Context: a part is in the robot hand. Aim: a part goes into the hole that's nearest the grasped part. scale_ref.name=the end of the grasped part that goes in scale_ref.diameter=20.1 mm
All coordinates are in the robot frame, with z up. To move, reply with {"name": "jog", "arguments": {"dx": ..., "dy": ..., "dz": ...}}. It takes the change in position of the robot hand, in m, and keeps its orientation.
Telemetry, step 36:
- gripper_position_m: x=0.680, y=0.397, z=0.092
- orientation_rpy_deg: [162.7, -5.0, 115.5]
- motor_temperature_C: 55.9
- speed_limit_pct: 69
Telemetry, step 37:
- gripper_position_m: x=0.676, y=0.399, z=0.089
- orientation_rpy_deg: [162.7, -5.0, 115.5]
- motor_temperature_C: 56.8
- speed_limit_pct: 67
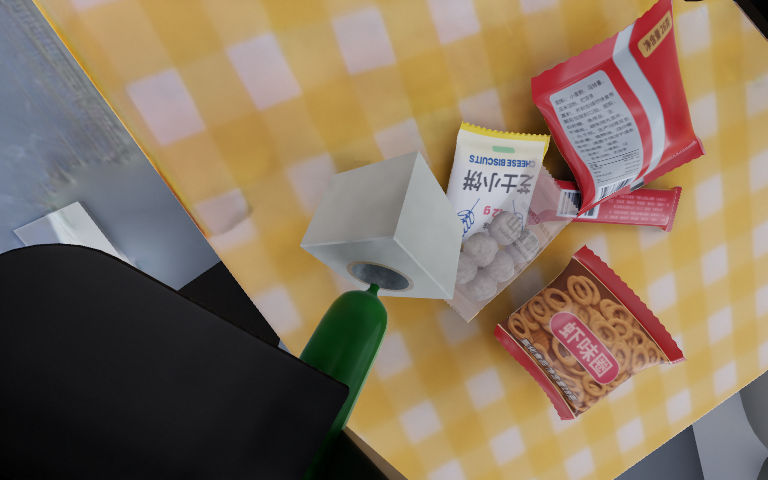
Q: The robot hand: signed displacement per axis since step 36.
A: x=-0.004, y=0.002, z=-0.003
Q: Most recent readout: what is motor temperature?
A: 56.8 C
